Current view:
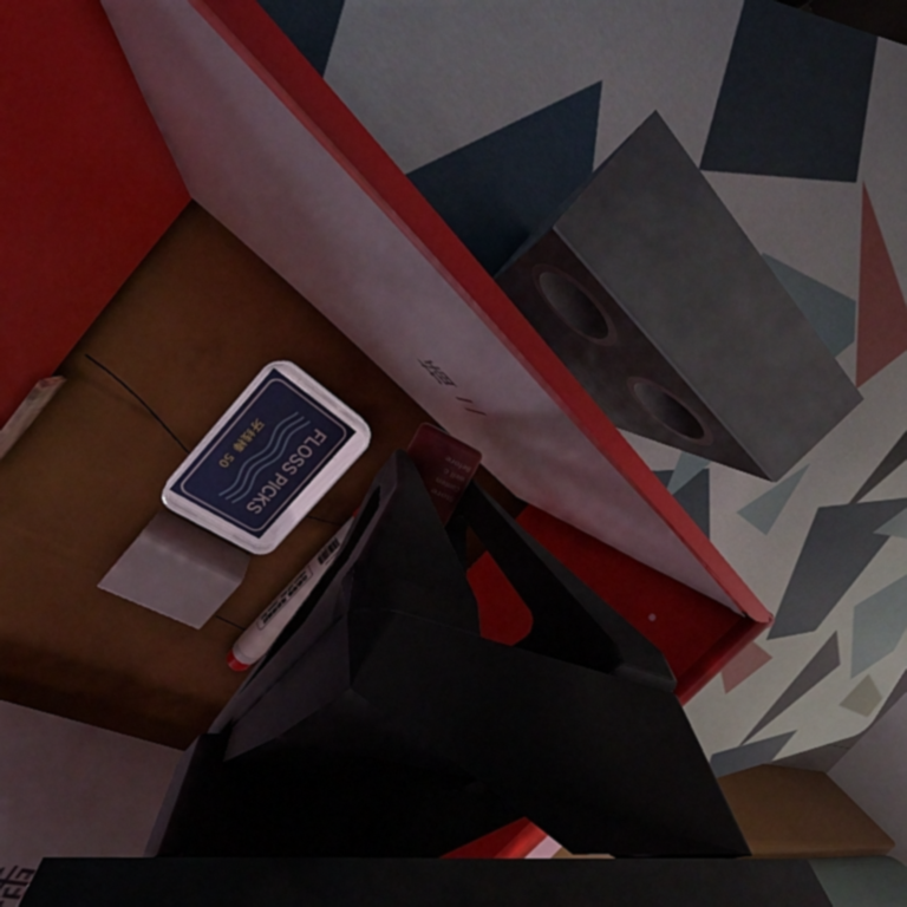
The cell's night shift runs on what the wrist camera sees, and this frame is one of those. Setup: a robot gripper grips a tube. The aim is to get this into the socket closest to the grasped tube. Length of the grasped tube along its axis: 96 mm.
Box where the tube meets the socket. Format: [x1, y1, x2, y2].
[290, 140, 670, 520]
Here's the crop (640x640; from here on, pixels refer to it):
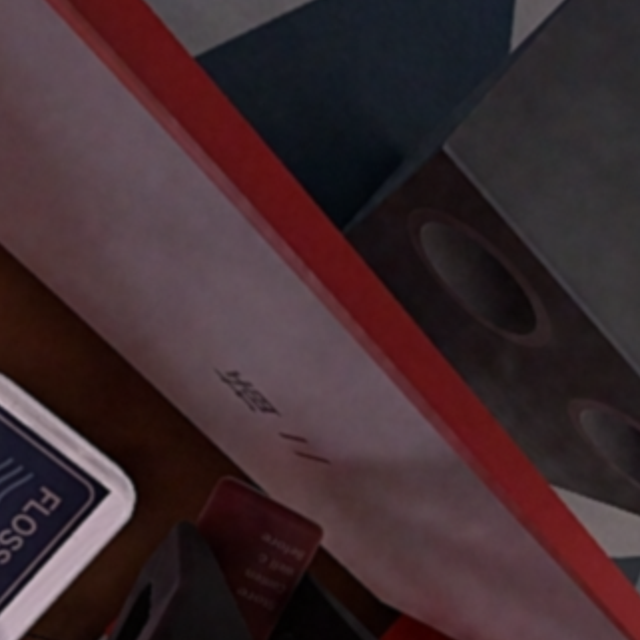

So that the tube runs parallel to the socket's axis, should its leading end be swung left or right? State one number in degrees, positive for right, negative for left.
14

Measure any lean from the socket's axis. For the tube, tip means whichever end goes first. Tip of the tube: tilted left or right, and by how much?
Left by 14°

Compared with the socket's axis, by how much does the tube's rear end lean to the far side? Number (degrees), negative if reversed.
-4

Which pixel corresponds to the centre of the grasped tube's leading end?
(275,500)

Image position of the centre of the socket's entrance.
(476,281)

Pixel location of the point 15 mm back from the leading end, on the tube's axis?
(238,569)

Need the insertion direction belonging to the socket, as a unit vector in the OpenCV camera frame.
[0.67, -0.73, -0.11]

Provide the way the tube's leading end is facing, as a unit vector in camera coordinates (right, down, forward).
[0.48, -0.88, -0.05]

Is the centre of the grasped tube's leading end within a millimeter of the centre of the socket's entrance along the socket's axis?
no

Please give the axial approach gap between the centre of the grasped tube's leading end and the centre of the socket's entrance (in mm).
53.9 mm

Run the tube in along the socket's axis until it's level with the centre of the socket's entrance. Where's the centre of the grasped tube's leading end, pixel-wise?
(476,281)
